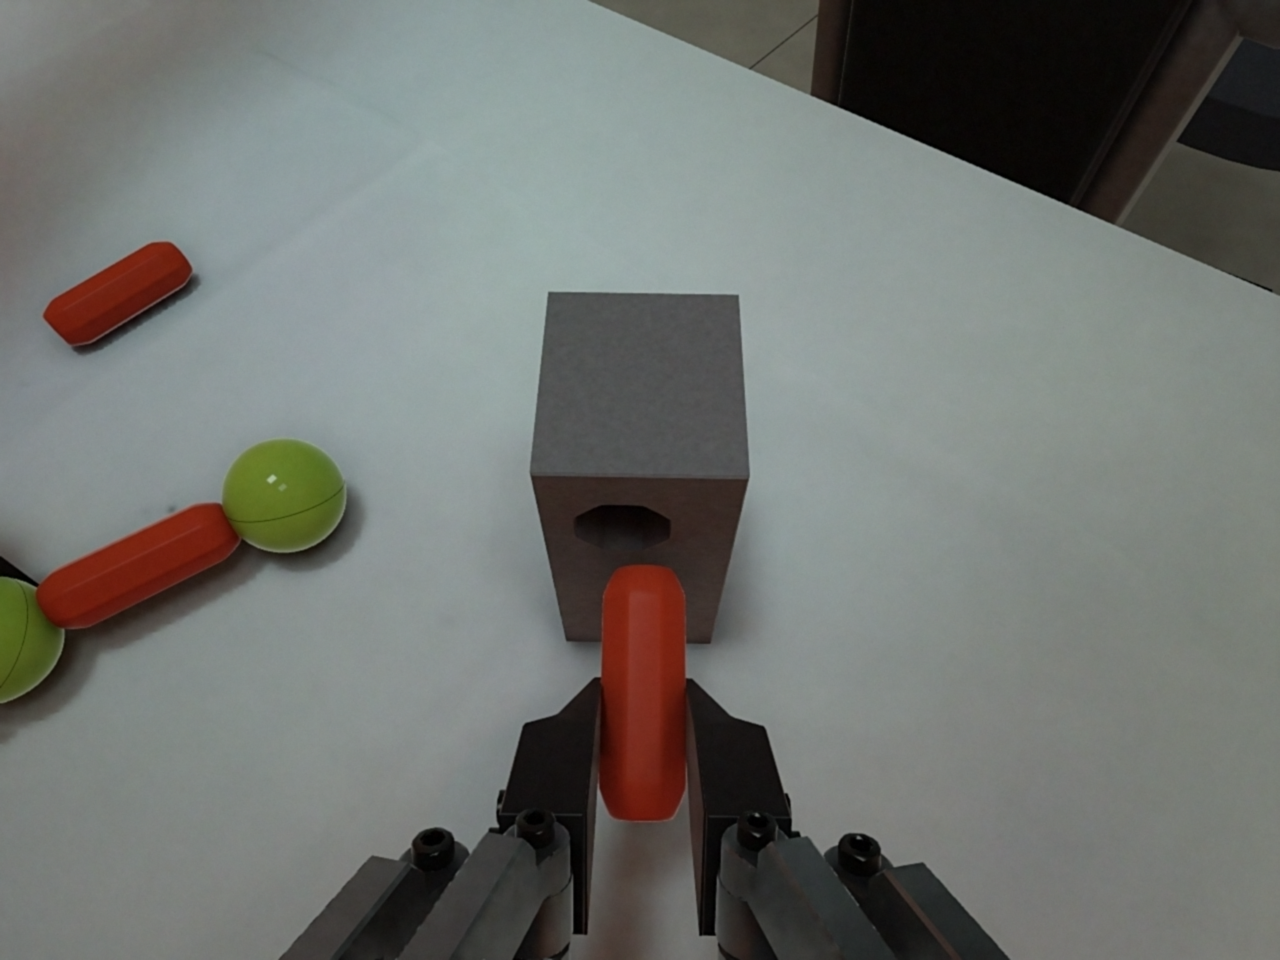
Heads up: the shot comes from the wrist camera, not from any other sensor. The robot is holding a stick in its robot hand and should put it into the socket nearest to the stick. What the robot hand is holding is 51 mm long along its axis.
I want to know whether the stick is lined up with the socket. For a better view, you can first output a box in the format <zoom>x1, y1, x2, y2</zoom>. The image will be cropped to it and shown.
<zoom>450, 350, 990, 890</zoom>
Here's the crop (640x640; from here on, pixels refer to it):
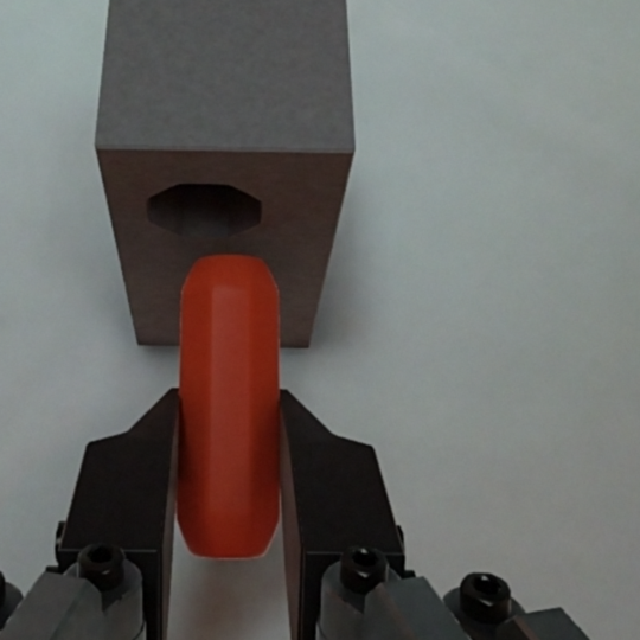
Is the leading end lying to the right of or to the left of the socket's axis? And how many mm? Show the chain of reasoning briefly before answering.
Leading end at [230, 260], socket at [204, 211]
Gap along the axis ≈ 7.1 mm
Pushed straight in, it lands at [230, 226]
Its miss has a component of 26.9 px to the right
Scale that way ≈ 5.34 px/mm
Offset = 26.9 / 5.34 = 5.0 mm
Final answer: 5.0 mm right
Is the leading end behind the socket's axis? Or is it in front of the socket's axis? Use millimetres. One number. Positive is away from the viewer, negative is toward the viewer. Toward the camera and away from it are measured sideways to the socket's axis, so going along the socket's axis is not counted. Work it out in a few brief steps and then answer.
Leading end at [230, 260], socket at [204, 211]
Gap along the axis ≈ 7.1 mm
Pushed straight in, it lands at [230, 226]
Its miss has a component of 14.3 px away from the viewer
Scale that way ≈ 2.44 px/mm
Offset = 14.3 / 2.44 = 5.9 mm
Final answer: 5.9
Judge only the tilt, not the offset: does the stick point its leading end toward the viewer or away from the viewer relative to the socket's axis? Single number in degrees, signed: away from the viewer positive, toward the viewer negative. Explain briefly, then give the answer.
If it were straight, the stick would be seen about 65° from end-on
It's seen about 78° from end-on
Its back end leans 78 - 65 = 13° away from the viewer, so its leading end points toward the viewer
Final answer: -13
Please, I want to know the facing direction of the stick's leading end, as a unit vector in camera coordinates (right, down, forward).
[0.01, -0.95, 0.32]
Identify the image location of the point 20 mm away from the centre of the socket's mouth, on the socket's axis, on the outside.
[201, 314]
